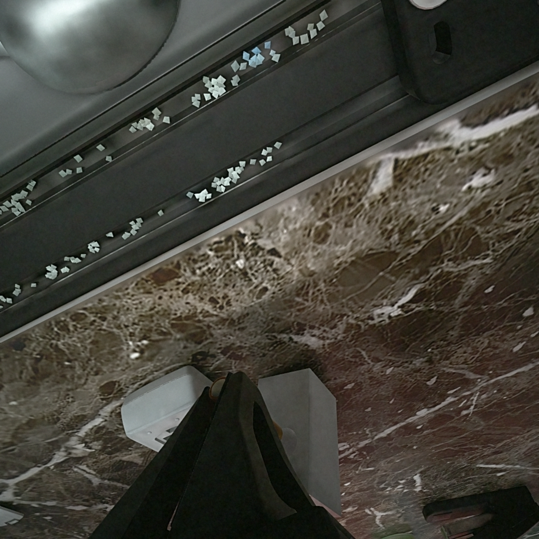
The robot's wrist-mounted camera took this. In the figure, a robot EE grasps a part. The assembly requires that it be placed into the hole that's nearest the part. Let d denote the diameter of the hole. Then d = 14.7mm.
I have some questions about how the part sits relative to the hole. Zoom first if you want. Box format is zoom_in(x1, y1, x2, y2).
zoom_in(250, 380, 350, 480)
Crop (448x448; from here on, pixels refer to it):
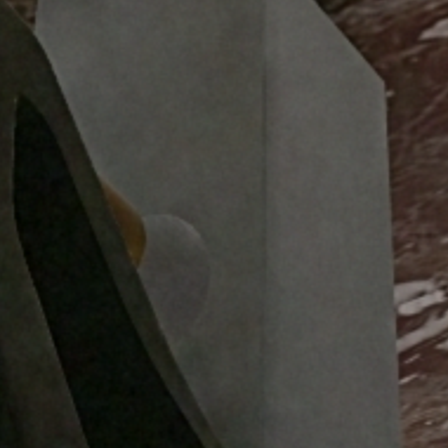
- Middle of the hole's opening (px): [149, 283]
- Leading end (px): [110, 256]
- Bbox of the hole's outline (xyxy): [89, 214, 210, 355]
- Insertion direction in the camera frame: [0.50, 0.66, 0.57]
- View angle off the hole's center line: 35.6°
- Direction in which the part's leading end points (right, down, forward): [0.51, 0.69, 0.52]
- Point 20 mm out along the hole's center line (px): [55, 206]
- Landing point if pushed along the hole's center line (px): [173, 307]
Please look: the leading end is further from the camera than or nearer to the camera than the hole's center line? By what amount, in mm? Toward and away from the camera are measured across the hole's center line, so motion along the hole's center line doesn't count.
Nearer, 4 mm
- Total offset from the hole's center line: 4 mm
